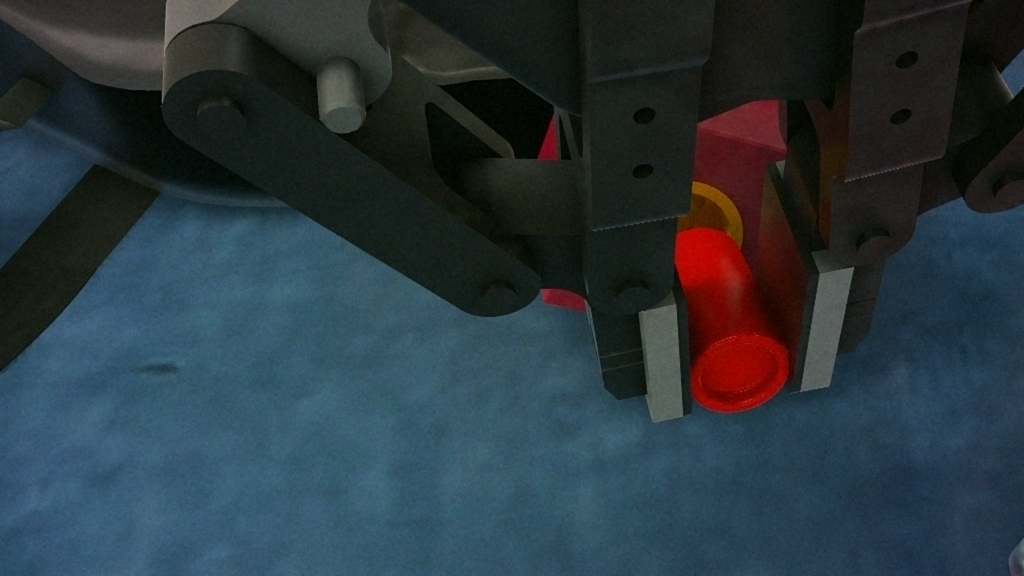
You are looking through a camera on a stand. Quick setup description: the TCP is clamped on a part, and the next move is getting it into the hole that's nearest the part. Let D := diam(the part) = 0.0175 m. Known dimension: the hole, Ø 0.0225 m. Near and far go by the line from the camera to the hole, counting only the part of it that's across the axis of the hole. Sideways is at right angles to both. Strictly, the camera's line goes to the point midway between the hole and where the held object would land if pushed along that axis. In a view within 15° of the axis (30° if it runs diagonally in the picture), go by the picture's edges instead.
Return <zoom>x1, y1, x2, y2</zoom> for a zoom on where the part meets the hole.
<zoom>470, 60, 820, 410</zoom>
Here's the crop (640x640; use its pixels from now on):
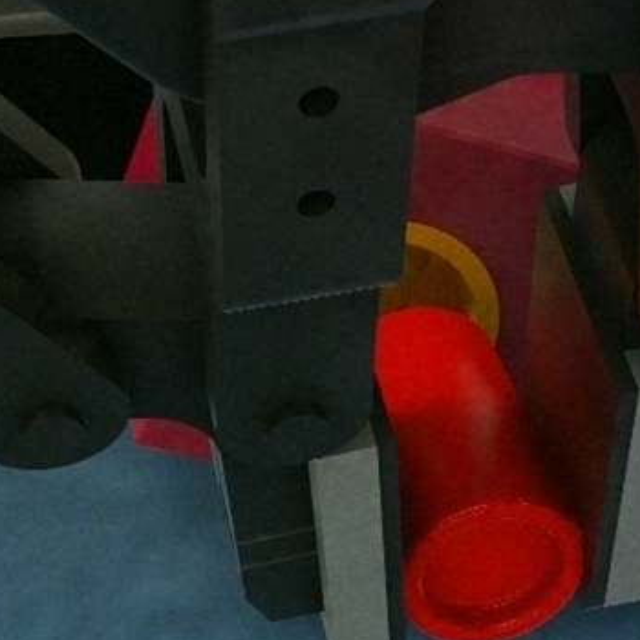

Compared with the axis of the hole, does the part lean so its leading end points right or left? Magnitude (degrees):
right, 1.8 deg

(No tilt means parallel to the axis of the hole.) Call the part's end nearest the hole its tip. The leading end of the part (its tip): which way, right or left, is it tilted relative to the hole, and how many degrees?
Right, 1.8°

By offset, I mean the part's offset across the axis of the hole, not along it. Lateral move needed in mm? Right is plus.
-2 mm

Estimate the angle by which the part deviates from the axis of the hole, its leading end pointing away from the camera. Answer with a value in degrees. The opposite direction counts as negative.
-4.1

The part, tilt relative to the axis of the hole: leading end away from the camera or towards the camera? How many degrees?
towards, 4.1 deg

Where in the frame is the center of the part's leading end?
(410, 374)

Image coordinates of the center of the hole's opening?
(372, 335)

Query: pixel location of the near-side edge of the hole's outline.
(334, 253)

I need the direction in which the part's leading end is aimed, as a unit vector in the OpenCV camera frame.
[-0.11, -0.61, 0.79]

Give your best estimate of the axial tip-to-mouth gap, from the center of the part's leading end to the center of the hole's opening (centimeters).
0.9 cm

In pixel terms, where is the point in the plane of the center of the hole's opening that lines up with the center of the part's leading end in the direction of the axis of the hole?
(389, 329)

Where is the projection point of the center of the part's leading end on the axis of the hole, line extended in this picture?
(392, 381)

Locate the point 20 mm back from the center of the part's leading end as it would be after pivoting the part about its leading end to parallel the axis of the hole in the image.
(463, 486)
